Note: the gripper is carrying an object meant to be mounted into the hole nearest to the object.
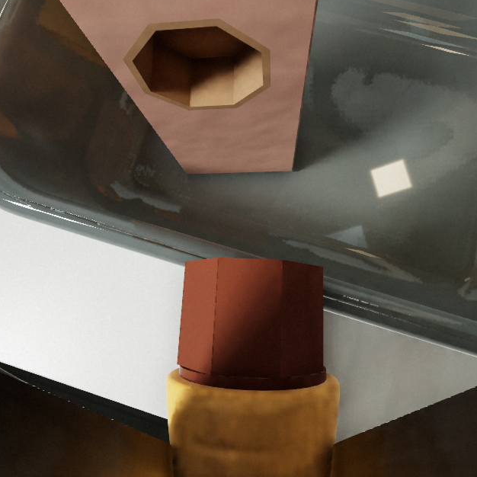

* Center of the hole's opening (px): [201, 73]
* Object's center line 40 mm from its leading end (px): [251, 458]
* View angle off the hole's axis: 55.7°
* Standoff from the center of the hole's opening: 49 mm
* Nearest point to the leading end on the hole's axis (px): [196, 265]
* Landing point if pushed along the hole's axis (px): [253, 72]
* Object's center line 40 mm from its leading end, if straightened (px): [254, 455]
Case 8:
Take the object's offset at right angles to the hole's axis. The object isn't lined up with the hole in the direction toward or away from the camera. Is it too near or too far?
Too near
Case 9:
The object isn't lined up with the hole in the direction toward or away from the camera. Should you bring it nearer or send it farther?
Farther
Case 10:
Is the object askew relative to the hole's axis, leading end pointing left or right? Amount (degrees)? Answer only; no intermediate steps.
Right, 1.1°
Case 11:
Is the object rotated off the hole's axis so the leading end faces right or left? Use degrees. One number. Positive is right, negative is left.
+1.1
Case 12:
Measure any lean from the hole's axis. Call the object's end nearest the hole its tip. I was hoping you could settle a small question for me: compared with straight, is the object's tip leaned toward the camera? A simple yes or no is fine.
No
